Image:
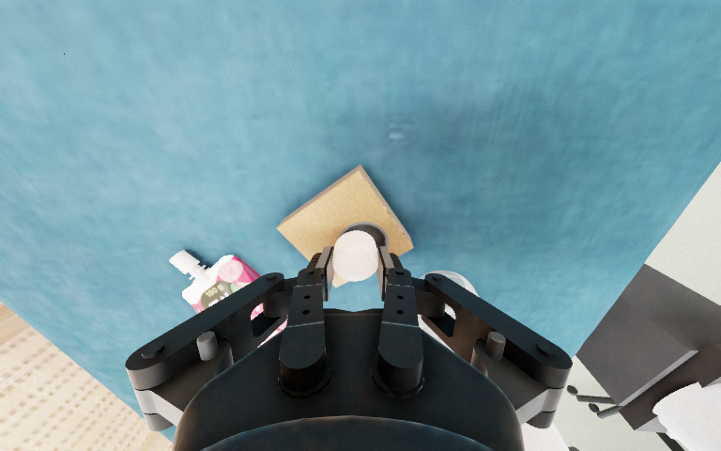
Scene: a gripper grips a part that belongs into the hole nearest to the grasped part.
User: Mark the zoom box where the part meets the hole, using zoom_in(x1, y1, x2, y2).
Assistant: zoom_in(290, 160, 410, 280)
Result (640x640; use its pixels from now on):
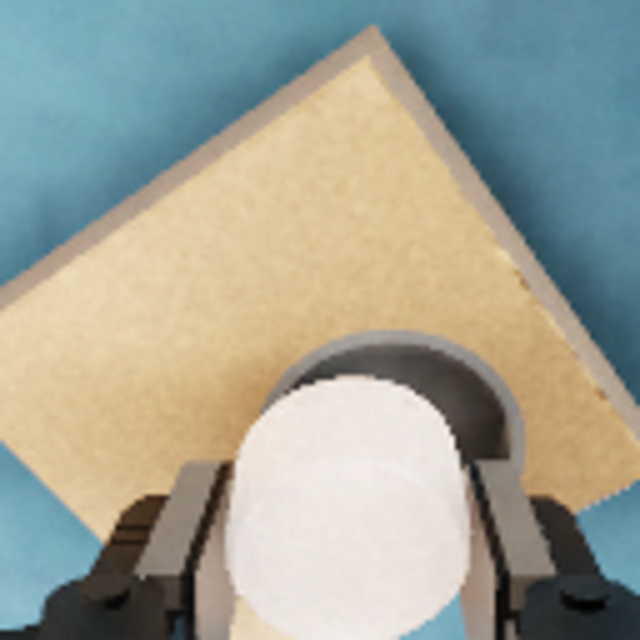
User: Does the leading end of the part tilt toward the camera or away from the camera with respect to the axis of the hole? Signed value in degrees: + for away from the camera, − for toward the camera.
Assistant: -0.1
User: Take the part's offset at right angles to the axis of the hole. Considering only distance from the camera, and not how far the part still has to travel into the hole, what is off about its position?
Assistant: It is too close to the camera
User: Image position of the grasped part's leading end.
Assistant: [347, 470]
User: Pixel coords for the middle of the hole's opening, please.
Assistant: [389, 448]
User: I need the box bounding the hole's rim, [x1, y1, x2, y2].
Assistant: [268, 342, 512, 546]
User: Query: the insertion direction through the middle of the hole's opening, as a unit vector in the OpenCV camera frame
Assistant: [0.04, -0.48, 0.88]
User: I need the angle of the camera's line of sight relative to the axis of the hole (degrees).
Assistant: 33.7 degrees
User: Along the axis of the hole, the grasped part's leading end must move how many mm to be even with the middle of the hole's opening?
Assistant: 9.9 mm
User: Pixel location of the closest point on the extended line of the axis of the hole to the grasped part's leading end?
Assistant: [387, 486]
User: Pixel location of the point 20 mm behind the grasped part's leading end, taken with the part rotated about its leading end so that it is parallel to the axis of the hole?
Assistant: [337, 558]
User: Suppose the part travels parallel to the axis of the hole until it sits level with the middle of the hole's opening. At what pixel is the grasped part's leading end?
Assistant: [352, 432]
